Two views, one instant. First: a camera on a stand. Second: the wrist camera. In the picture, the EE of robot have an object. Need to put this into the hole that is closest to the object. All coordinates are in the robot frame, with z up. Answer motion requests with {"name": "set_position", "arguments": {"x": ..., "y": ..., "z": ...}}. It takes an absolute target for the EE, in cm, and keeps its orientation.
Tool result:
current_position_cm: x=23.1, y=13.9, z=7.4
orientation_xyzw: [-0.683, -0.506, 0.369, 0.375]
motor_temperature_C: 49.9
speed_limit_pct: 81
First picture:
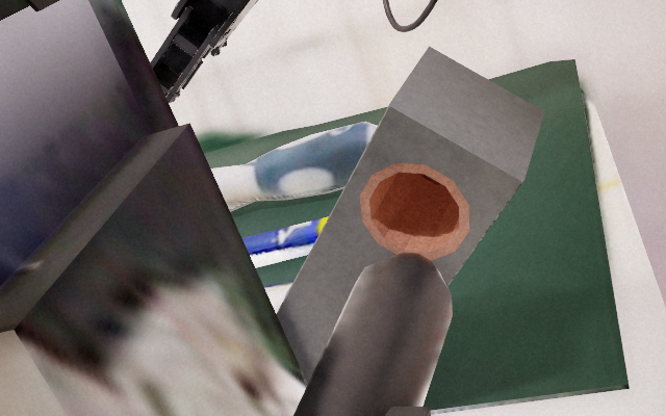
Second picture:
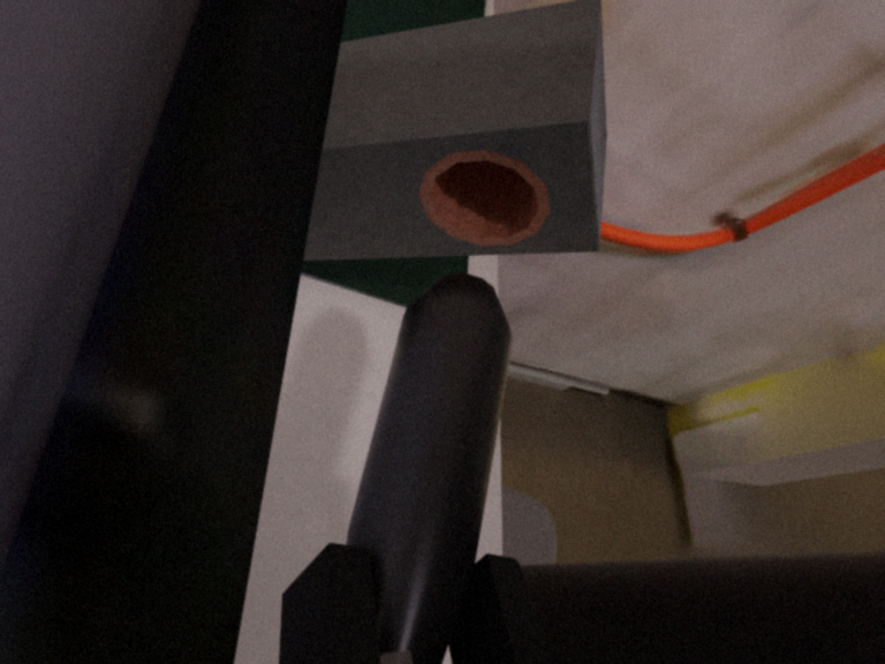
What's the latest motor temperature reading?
49.9 C
